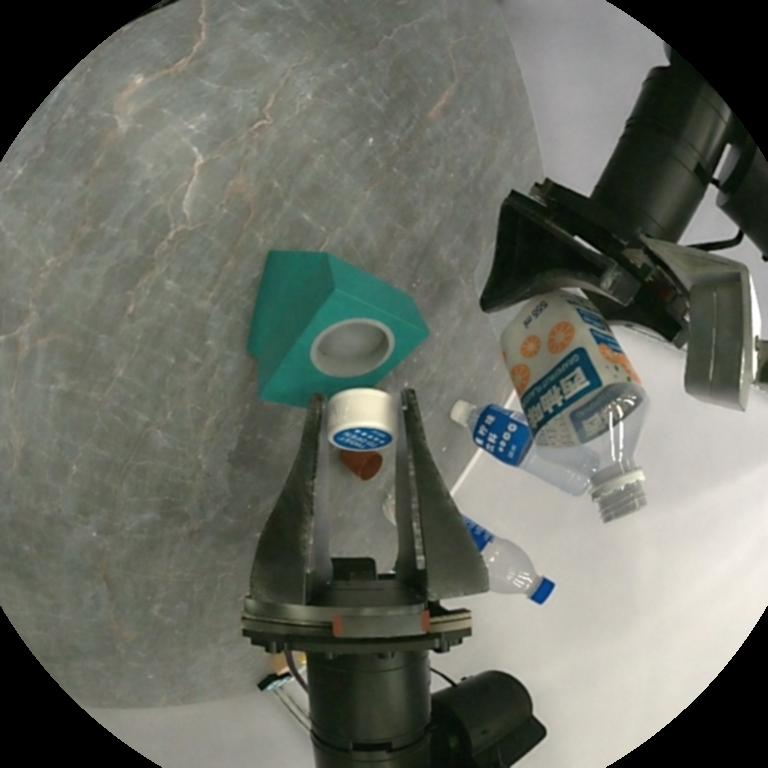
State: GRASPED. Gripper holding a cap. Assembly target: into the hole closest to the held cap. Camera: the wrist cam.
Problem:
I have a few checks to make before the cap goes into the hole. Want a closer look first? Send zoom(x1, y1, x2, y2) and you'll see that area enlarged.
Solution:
zoom(260, 310, 440, 490)
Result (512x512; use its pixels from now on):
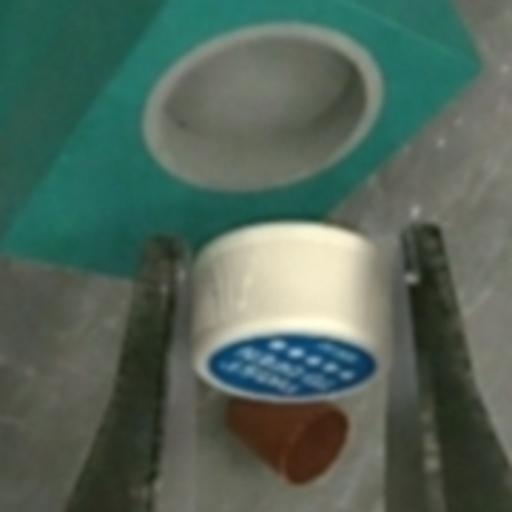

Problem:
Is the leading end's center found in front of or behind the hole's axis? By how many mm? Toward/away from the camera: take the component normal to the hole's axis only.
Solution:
behind, 11.8 mm

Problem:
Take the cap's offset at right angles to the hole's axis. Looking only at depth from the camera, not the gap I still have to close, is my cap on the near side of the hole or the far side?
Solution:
It's on the far side.

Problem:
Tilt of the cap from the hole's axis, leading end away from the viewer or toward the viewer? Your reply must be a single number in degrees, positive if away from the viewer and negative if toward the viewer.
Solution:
-2

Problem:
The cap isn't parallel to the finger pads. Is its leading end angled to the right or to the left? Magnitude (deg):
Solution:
0°
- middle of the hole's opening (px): [264, 115]
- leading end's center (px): [292, 274]
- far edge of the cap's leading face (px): [304, 317]
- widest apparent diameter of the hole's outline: 211 px
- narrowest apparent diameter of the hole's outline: 140 px
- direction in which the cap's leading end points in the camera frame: [-0.03, -0.84, 0.54]
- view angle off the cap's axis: 62°
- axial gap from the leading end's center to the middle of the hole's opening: 22.6 mm
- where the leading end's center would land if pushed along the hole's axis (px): [264, 162]
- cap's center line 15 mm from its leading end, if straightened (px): [313, 360]
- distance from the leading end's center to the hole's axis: 11.9 mm
